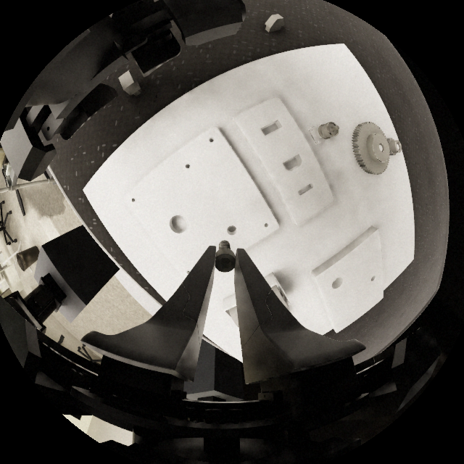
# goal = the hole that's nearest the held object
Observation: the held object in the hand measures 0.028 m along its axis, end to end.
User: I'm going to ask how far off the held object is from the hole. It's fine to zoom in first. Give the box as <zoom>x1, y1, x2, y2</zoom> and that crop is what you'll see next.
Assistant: <zoom>170, 200, 270, 300</zoom>
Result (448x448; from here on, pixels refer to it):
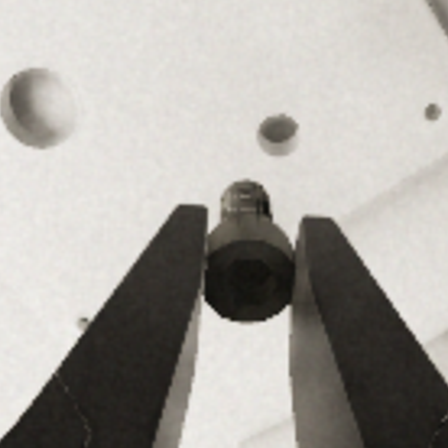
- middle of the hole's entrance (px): [279, 136]
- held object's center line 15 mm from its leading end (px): [246, 240]
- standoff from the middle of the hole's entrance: 3.33 cm
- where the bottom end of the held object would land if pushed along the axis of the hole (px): [245, 138]
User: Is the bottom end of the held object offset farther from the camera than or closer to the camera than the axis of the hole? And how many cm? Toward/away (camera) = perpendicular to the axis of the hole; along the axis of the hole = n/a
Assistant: 0.00 cm
